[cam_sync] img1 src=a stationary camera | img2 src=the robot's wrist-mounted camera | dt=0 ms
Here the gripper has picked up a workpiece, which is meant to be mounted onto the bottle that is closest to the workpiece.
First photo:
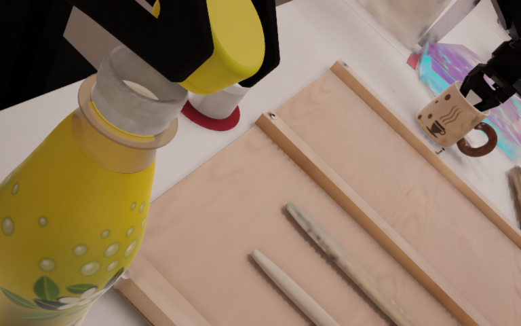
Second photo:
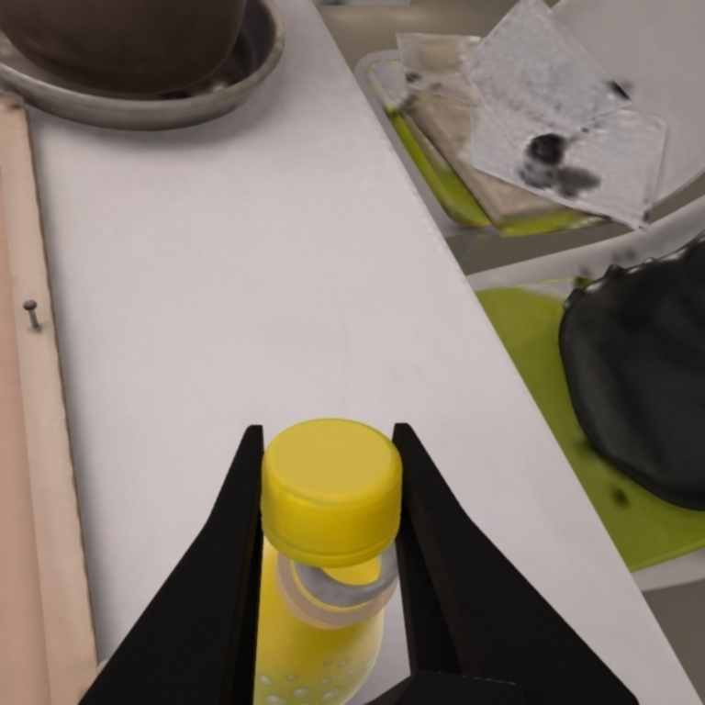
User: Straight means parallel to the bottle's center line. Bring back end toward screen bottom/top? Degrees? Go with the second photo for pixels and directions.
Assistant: Toward screen bottom, 26°
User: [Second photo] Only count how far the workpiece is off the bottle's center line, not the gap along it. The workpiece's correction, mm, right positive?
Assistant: 8 mm
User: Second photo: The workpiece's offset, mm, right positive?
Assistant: -8 mm
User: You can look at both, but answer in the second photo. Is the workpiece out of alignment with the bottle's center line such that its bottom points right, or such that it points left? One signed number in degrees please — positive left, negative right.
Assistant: -9
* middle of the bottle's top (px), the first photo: [149, 73]
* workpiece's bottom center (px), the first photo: [189, 45]
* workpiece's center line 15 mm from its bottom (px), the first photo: [229, 26]
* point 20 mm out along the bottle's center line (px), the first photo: [178, 20]
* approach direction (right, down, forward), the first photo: [-0.53, 0.59, 0.60]
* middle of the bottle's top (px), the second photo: [354, 539]
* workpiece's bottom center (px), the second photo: [330, 517]
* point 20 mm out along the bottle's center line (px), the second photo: [375, 509]
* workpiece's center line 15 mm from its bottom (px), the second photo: [332, 464]
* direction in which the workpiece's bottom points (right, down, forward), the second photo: [-0.05, 0.87, 0.48]
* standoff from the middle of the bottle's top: 12 mm
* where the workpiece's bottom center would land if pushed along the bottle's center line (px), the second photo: [319, 535]
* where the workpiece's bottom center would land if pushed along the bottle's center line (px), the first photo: [172, 73]
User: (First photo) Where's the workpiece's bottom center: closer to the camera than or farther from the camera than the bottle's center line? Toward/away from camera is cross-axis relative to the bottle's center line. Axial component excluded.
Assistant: farther
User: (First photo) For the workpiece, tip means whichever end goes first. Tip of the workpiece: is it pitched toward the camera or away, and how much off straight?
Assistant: Away, 12°
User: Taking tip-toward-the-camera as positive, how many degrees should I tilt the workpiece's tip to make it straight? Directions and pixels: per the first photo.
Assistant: 12 degrees
